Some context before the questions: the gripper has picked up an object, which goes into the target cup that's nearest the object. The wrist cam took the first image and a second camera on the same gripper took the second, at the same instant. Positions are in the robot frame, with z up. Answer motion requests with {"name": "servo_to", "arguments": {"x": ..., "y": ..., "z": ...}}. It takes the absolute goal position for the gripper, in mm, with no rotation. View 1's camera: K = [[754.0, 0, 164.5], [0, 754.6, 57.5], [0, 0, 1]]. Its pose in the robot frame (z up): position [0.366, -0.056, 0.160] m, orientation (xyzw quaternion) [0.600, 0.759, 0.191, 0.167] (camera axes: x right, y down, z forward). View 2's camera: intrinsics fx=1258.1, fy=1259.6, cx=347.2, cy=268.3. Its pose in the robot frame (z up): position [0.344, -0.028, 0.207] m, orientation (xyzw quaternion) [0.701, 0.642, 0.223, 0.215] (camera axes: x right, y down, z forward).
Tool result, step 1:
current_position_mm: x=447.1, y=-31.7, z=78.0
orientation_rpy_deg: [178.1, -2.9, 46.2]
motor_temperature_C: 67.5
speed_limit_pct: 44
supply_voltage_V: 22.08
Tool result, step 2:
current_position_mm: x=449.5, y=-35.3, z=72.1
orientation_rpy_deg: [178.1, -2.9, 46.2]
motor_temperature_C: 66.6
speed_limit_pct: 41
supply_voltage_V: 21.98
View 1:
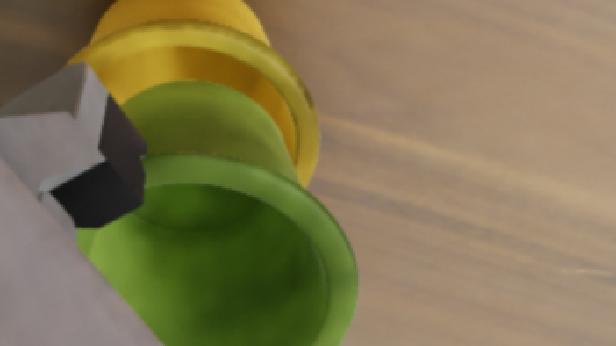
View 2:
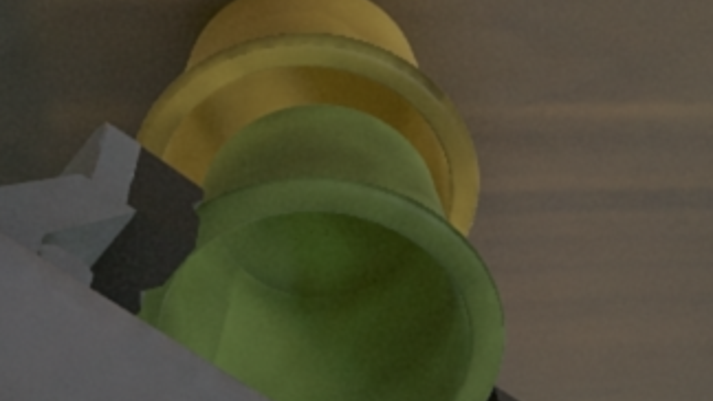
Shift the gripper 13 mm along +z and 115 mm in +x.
{"name": "servo_to", "arguments": {"x": 564.5, "y": -35.3, "z": 85.1}}
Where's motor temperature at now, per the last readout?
66.6 C
